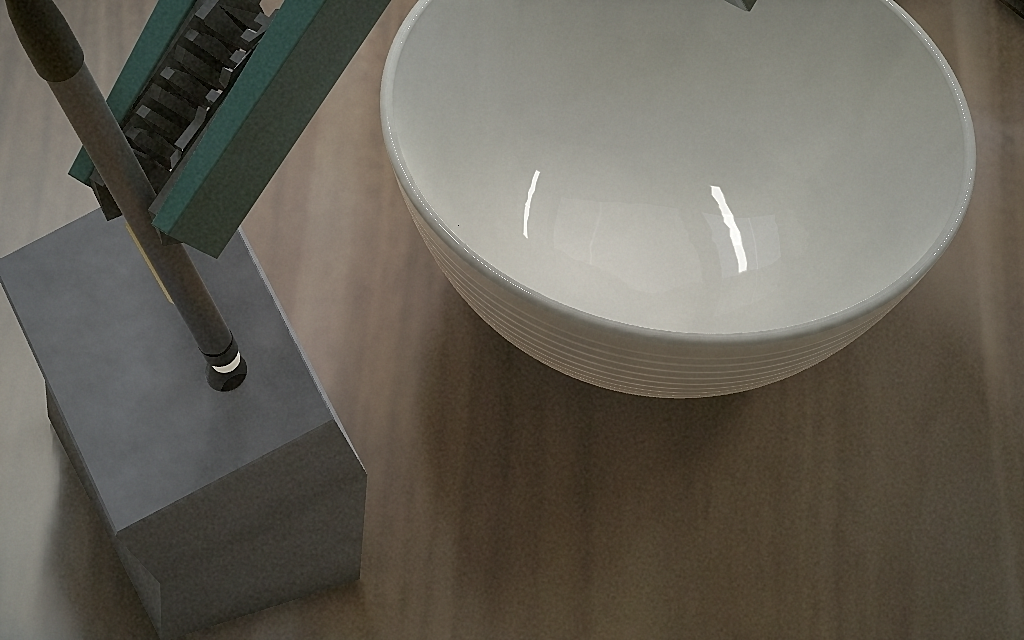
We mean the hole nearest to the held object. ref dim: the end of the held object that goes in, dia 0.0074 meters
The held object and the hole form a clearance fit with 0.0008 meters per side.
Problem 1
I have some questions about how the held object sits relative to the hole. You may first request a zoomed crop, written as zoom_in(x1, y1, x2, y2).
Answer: zoom_in(160, 290, 290, 420)
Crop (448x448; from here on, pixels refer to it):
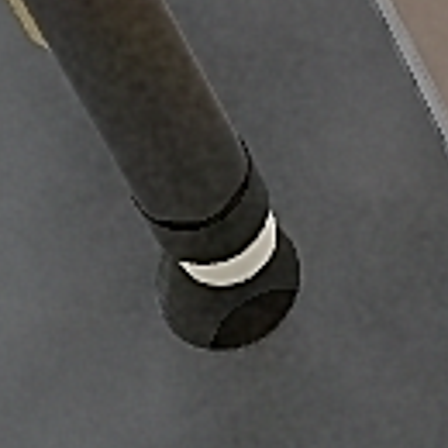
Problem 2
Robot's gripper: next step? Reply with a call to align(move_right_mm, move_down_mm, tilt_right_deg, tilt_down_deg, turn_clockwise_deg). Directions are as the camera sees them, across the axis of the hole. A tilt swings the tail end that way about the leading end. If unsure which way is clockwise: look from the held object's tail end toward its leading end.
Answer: align(-0.6, 1.5, -1, 2, 0)
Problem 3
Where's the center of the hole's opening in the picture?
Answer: [227, 280]
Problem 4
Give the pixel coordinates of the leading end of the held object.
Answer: [228, 243]
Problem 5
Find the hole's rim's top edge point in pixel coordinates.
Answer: [230, 211]
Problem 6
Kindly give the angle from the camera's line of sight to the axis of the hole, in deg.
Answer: 26.2
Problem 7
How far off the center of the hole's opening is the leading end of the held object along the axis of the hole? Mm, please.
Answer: 2.2 mm
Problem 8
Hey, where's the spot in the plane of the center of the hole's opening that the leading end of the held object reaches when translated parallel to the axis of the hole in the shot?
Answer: [237, 257]
